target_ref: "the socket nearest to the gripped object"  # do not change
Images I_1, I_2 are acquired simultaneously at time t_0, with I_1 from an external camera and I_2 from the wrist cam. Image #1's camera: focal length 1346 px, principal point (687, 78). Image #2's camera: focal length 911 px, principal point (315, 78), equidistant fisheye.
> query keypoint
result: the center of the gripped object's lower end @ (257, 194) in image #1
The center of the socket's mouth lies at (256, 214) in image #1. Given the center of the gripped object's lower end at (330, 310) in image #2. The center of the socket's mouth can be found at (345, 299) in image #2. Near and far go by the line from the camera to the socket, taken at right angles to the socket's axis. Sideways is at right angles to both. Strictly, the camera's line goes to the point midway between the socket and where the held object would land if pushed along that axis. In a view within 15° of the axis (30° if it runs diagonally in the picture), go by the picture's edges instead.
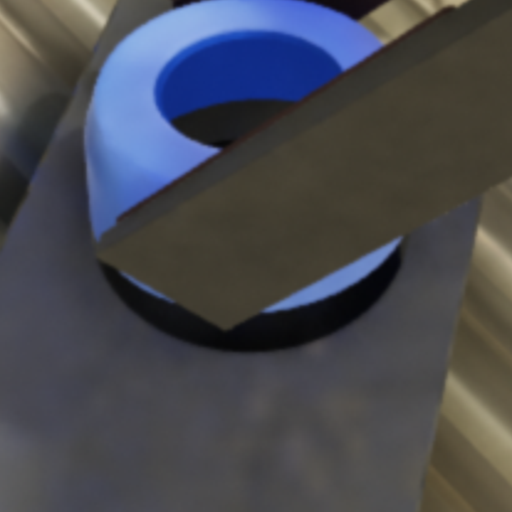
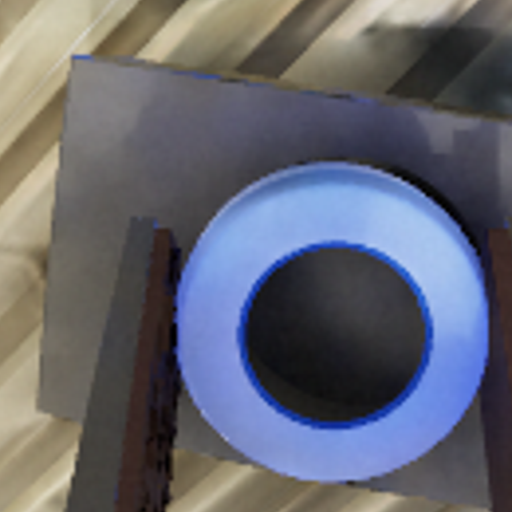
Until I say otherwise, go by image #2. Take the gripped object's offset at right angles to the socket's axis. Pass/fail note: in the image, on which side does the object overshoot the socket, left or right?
Left

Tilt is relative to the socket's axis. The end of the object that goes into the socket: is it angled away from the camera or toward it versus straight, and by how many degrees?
Away from the camera, 10°

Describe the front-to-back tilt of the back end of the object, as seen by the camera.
Leaning toward the camera

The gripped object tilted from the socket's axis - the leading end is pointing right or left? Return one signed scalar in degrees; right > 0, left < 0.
-6

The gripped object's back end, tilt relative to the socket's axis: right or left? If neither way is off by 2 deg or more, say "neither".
right
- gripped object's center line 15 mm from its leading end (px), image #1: (254, 119)
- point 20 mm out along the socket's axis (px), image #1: (263, 137)
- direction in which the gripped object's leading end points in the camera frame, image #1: [-0.18, 0.74, 0.65]
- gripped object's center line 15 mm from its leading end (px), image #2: (333, 329)
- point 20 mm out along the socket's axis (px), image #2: (324, 334)
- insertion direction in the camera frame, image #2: [0.17, -0.01, 0.99]
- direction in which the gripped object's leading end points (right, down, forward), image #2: [-0.01, 0.09, 1.00]
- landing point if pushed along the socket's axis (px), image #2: (337, 298)
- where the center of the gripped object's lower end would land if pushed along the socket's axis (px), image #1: (255, 220)
